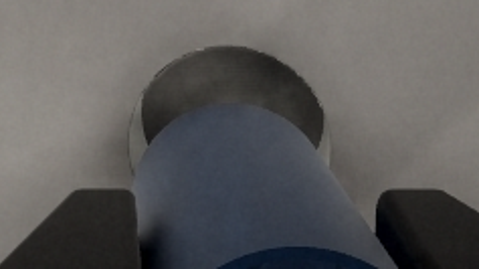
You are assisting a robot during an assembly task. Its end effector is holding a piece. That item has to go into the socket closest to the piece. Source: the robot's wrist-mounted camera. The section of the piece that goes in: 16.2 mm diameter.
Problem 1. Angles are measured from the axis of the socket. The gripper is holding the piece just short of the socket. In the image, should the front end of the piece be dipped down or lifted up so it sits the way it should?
up

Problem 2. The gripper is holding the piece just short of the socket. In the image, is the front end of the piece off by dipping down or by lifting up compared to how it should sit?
down

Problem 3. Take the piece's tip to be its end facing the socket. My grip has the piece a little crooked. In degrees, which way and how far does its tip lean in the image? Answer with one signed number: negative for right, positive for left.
5°

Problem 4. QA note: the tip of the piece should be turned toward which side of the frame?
Right

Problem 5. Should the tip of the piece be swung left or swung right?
It should be swung right.

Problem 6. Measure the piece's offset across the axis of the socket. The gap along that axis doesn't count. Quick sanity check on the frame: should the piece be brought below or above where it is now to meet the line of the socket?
Above

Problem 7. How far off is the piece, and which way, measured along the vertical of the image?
3 mm toward the bottom
